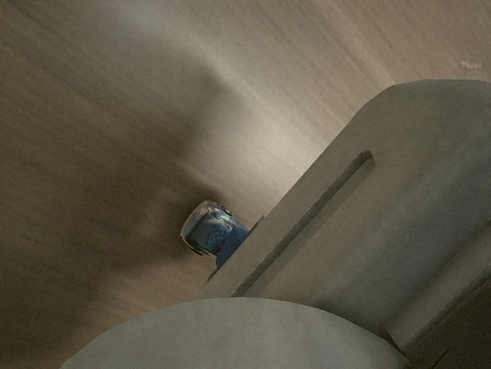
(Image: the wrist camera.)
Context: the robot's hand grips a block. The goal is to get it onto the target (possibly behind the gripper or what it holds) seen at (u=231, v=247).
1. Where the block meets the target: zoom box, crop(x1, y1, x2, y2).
crop(190, 190, 290, 290)
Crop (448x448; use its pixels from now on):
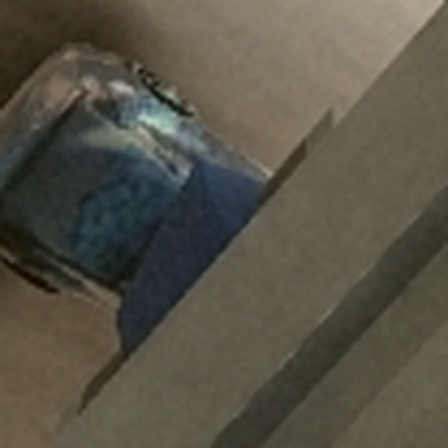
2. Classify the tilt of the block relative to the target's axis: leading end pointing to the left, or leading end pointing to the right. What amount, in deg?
Right, 7°
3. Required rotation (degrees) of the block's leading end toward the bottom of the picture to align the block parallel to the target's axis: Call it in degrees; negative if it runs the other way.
5
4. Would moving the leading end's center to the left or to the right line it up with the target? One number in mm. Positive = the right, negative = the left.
-3.9
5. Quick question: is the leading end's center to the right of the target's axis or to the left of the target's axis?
Right
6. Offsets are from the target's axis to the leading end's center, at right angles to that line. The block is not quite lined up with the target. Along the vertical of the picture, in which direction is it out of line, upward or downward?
Upward
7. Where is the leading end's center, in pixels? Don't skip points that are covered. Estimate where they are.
[238, 266]
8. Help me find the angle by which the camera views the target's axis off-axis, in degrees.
30°
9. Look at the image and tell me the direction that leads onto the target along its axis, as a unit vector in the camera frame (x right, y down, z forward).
[-0.31, -0.24, 0.92]
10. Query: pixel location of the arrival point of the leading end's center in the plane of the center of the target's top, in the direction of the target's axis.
[212, 229]
